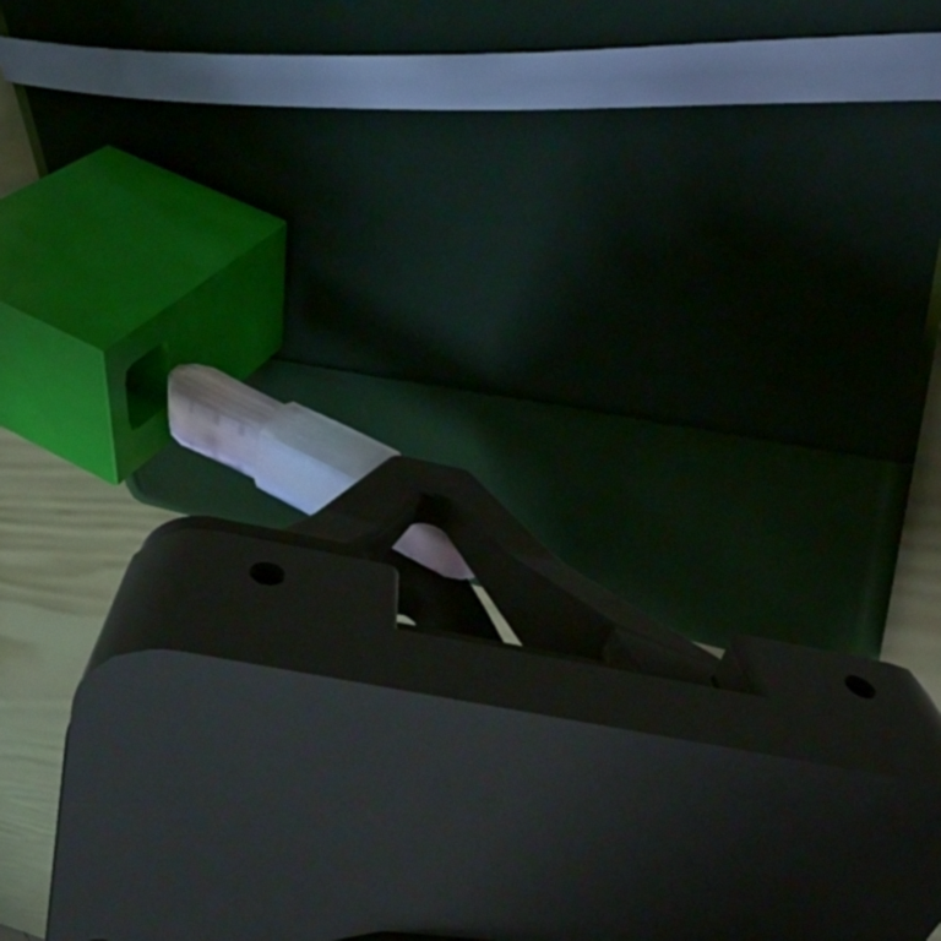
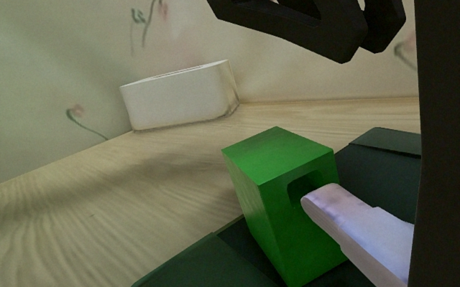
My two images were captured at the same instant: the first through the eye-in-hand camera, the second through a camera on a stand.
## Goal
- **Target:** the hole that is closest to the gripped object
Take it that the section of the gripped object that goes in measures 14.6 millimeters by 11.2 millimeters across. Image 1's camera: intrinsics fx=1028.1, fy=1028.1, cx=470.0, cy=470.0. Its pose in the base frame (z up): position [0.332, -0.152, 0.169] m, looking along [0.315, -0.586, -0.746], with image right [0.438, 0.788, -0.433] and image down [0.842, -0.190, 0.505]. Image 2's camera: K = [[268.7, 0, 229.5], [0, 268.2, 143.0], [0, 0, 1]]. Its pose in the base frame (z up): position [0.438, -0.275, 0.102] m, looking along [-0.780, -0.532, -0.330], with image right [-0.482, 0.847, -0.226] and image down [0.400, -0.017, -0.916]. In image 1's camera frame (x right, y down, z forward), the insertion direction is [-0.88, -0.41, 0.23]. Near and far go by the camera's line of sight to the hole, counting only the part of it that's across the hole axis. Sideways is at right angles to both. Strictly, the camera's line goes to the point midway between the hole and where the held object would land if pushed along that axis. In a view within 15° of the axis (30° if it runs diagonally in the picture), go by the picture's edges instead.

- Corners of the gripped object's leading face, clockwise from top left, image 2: (298, 194), (330, 180), (333, 196), (302, 211)

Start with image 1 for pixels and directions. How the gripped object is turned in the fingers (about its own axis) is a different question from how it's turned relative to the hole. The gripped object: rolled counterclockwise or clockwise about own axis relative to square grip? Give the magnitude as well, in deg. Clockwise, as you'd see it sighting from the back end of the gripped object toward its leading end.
Counterclockwise, 14°
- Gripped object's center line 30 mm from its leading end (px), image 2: (386, 250)
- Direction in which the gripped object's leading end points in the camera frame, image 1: [-0.89, -0.42, 0.19]
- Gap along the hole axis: 5.4 mm
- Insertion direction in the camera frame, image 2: [-0.32, -0.25, 0.91]
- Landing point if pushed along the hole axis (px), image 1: (150, 383)
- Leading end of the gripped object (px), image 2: (316, 195)
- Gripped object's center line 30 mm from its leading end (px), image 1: (317, 464)

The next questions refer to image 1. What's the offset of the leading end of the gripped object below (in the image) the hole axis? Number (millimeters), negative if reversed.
-0.6
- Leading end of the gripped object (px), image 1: (175, 395)
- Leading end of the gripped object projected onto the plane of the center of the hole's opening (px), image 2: (307, 189)
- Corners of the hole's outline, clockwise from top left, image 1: (123, 369), (168, 337), (172, 401), (130, 434)
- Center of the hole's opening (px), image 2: (306, 188)
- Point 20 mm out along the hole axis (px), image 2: (344, 215)

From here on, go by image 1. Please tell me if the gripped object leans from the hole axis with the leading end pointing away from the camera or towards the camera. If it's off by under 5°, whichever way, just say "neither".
neither
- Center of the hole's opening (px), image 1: (149, 386)

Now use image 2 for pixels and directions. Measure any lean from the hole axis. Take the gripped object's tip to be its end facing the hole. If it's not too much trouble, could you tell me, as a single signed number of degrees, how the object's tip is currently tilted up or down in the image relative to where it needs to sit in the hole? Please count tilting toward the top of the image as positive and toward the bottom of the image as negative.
+2°

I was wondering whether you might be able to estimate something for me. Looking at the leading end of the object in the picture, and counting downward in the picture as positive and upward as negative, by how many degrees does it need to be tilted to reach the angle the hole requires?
+2°
